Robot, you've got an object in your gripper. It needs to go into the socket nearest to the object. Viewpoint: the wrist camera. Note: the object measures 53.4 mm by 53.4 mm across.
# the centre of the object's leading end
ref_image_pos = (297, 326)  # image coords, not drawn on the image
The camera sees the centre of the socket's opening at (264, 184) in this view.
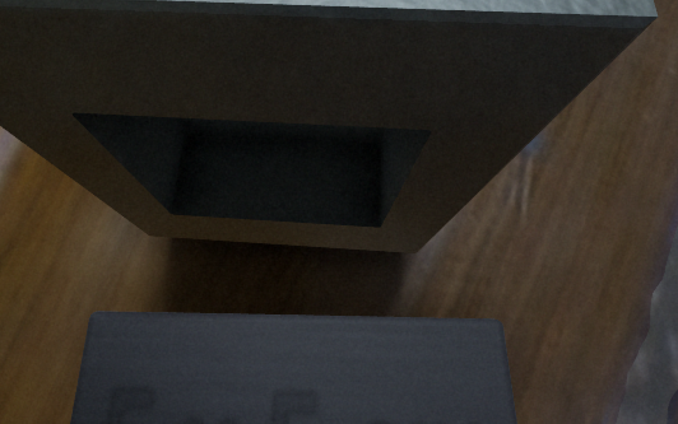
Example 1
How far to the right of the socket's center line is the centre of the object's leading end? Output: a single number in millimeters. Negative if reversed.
8.9
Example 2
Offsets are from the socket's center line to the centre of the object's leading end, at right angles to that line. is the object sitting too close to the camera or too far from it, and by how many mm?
too close to the camera, 5.3 mm
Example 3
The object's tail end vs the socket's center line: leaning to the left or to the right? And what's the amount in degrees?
Right, 3°
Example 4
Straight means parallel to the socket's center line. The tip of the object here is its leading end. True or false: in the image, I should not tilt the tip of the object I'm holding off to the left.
True
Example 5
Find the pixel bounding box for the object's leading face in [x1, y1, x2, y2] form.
[88, 310, 504, 335]
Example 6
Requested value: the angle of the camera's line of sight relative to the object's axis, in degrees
87°
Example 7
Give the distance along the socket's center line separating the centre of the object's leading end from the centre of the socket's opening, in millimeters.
28.7 mm
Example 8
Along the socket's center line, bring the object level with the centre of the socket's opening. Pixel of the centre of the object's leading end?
(307, 179)
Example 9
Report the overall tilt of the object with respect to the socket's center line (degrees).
3°
